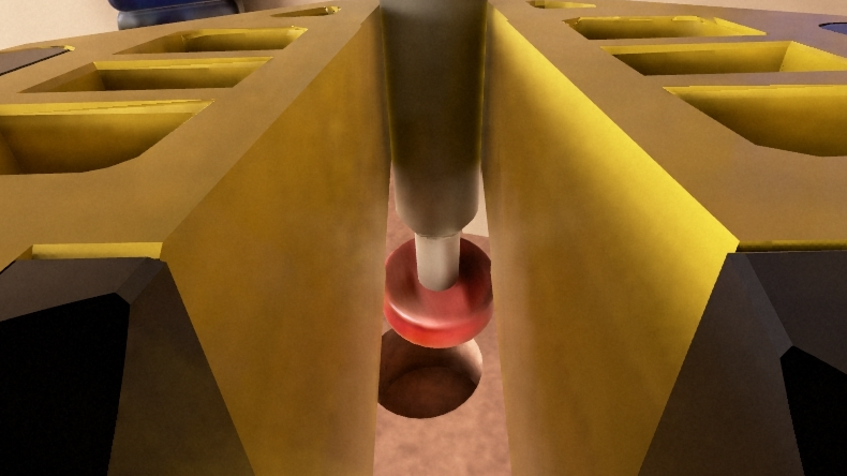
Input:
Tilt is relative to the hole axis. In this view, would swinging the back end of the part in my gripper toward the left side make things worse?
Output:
No
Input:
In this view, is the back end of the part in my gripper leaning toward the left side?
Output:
No
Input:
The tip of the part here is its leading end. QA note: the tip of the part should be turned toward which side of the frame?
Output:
Right
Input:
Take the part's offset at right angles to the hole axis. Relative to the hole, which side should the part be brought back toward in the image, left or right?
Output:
Left
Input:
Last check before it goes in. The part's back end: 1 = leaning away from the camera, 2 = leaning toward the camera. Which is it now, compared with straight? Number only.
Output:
2
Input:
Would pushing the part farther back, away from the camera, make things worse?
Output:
No
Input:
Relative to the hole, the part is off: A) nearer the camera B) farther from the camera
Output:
A
